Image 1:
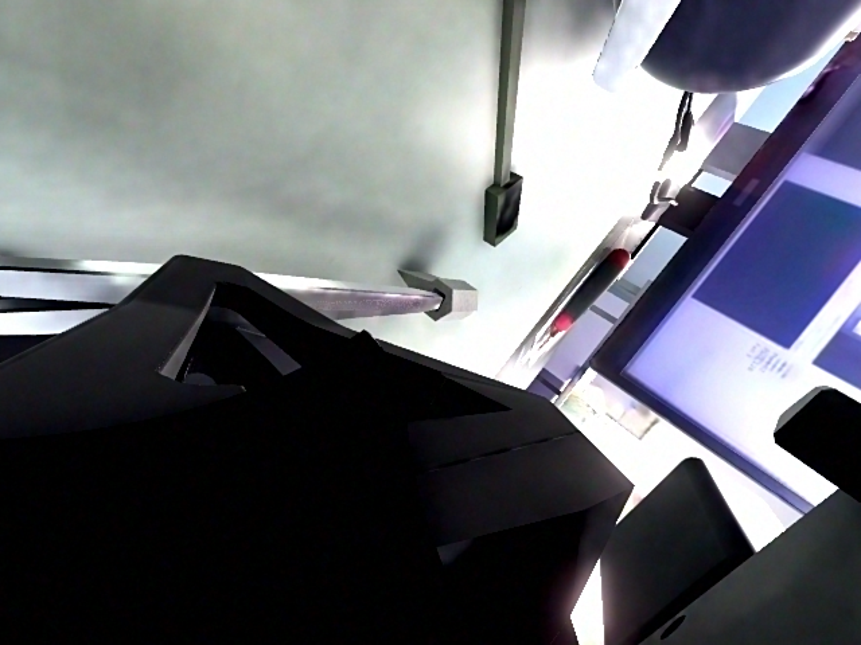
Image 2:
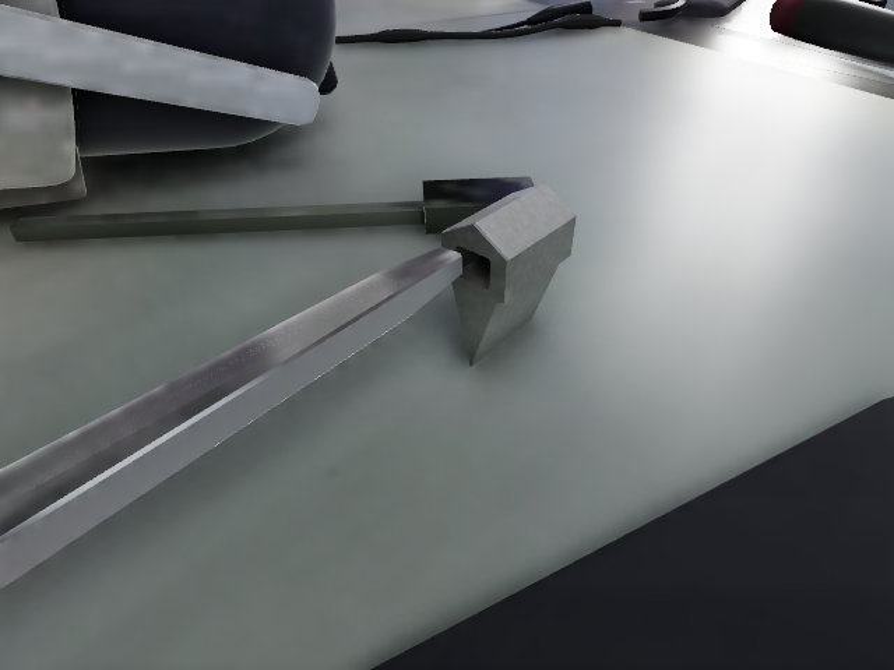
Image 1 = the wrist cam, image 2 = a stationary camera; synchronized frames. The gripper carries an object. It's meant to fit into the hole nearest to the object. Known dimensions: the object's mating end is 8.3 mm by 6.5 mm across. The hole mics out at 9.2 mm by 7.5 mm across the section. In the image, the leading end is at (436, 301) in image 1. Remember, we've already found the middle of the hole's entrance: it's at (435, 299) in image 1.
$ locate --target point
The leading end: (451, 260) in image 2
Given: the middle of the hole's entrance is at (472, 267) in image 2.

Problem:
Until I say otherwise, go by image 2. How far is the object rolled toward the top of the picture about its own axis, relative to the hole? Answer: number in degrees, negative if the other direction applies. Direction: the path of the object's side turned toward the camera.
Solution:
4
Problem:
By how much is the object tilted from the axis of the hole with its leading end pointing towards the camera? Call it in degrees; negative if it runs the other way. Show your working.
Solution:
Leading end at (451, 260)
50 mm back along its center line: (228, 392)
If it were straight, that would be at (229, 393)
The difference has a component of 0.2 px further from the camera
At about 1.94 px/mm, that's 0.2 / 1.94 = 0.1 mm
Its tail end leans asin(0.1 / 50) = 0° that way
Answer: 0
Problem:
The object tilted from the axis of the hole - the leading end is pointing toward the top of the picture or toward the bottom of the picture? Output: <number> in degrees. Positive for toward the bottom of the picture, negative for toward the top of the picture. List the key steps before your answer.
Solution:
Leading end at (451, 260)
50 mm back along its center line: (228, 392)
If it were straight, that would be at (229, 393)
The difference has a component of 1.8 px toward the top of the picture
At about 6.74 px/mm, that's 1.8 / 6.74 = 0.3 mm
Its tail end leans asin(0.3 / 50) = 0° that way
Answer: 0
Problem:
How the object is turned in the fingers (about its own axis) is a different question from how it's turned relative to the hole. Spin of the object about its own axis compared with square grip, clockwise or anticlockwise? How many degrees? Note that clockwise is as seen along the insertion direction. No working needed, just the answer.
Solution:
5° anticlockwise
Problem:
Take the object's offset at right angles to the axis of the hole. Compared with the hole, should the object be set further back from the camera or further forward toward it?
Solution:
Further back
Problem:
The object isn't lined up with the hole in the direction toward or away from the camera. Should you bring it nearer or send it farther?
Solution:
Farther
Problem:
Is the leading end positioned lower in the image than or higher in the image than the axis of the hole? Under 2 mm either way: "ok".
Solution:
Higher
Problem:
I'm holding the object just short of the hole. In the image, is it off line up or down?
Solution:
up
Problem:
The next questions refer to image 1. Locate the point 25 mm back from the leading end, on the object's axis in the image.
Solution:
(401, 300)
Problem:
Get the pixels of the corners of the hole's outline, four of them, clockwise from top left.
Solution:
(434, 286), (446, 295), (437, 312), (425, 303)
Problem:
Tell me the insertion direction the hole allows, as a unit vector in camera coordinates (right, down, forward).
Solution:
[0.56, -0.05, 0.82]
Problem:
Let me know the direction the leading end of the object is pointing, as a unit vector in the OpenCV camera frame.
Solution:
[0.56, -0.04, 0.83]
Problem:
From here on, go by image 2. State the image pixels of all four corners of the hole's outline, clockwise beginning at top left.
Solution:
(455, 244), (490, 259), (489, 290), (455, 274)
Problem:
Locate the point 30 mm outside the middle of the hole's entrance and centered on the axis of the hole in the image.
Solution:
(363, 336)
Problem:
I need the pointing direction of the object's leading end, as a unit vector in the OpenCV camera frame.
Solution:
[0.67, -0.47, 0.58]
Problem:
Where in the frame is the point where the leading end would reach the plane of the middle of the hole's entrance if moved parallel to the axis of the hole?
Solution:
(467, 250)
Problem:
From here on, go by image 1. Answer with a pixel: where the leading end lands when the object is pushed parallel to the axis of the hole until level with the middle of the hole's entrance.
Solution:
(442, 301)
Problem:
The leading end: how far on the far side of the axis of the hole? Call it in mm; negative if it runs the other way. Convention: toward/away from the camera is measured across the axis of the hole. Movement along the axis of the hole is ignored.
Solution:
-3.6
